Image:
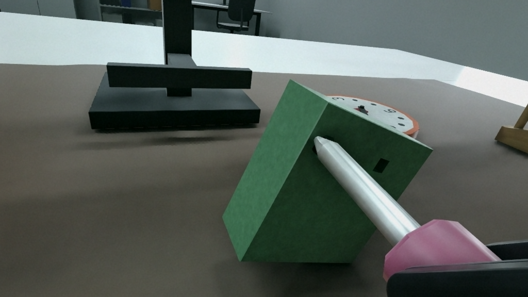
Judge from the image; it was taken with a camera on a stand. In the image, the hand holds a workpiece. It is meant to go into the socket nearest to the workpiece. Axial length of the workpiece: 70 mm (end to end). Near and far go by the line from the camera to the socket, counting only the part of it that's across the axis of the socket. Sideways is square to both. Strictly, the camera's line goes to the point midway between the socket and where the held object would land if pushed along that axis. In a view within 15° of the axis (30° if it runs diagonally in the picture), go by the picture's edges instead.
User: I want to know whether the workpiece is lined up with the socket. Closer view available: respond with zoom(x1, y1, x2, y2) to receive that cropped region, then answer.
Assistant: zoom(270, 70, 390, 190)
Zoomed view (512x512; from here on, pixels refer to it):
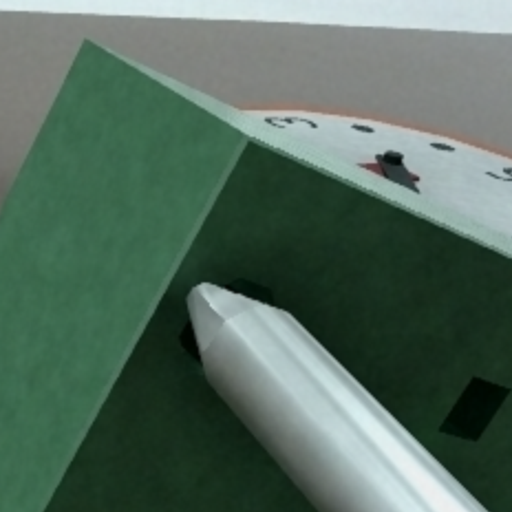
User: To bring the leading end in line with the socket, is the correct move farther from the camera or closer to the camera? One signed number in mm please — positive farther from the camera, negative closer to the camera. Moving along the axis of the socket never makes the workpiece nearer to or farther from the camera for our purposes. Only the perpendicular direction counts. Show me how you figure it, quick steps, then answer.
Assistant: Leading end at [198, 294], socket at [229, 330]
Gap along the axis ≈ 1.2 mm
Pushed straight in, it lands at [190, 287]
Its miss has a component of 56.9 px closer to the camera
Scale that way ≈ 9.14 px/mm
Offset = 56.9 / 9.14 = 6.2 mm
Answer: 6.2
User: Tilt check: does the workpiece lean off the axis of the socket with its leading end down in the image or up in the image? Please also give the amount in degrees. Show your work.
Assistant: Leading end at [198, 294]
20 mm back along its center line: [355, 464]
If it were straight, that would be at [366, 434]
The difference has a component of 29.9 px down in the image
At about 15.83 px/mm, that's 29.9 / 15.83 = 1.9 mm
Its rear end leans asin(1.9 / 20) = 5° that way, so its leading end points up in the image
Answer: 5 degrees up
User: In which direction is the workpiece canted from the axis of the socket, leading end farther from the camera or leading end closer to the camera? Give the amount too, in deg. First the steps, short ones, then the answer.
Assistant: Leading end at [198, 294]
20 mm back along its center line: [355, 464]
If it were straight, that would be at [366, 434]
The difference has a component of 14.0 px farther from the camera
At about 9.73 px/mm, that's 14.0 / 9.73 = 1.4 mm
Its rear end leans asin(1.4 / 20) = 4° that way, so its leading end points closer to the camera
Answer: 4 degrees closer
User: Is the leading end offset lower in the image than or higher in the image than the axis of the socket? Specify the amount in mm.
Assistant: 0.6 mm higher
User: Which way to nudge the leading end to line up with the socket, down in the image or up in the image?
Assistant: down
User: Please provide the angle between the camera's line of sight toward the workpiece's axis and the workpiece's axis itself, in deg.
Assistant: 48
